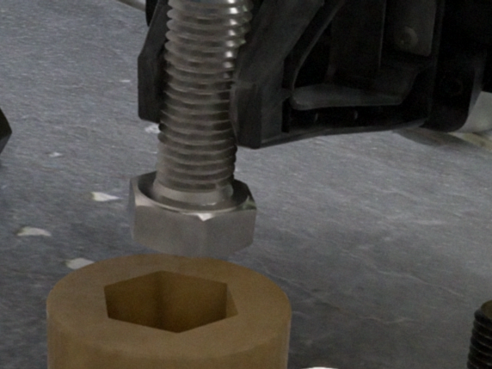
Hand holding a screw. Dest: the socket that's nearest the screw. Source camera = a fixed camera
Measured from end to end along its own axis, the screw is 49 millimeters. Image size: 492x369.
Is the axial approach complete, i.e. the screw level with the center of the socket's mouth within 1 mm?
No
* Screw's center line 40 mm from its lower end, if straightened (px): (196,37)
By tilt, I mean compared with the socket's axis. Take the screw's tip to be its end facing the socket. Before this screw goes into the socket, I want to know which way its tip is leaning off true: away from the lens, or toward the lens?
Away from the lens
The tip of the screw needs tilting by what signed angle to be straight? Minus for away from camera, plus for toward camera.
+2°
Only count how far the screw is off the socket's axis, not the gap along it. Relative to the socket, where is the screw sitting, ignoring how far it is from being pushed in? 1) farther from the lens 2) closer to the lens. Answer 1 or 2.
2
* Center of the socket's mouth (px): (169,300)
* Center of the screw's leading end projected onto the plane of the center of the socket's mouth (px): (185,308)
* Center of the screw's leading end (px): (188,234)
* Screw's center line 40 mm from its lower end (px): (207,40)
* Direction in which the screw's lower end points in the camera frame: [-0.10, 0.88, 0.47]
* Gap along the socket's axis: 17 mm
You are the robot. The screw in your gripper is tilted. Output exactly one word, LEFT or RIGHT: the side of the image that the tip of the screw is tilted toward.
LEFT
